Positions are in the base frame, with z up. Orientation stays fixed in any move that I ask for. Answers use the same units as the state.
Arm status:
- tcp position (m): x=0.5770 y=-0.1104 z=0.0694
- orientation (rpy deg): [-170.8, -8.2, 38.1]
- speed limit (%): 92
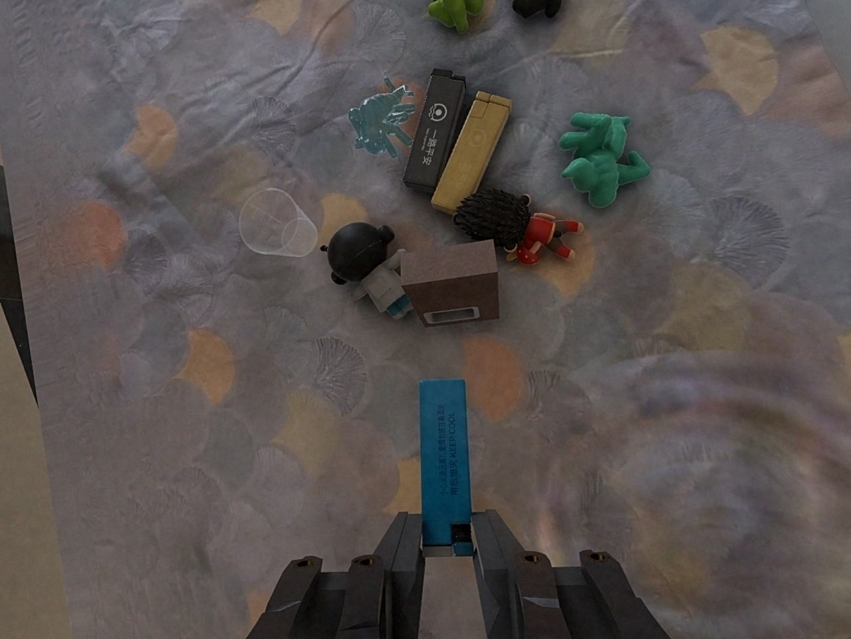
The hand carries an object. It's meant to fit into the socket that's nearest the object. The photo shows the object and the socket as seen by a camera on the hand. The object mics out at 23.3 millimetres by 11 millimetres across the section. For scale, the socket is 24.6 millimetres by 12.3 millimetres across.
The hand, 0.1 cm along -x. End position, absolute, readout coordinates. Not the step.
x=0.5760 y=-0.1104 z=0.0694
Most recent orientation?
[-170.8, -8.2, 38.1]
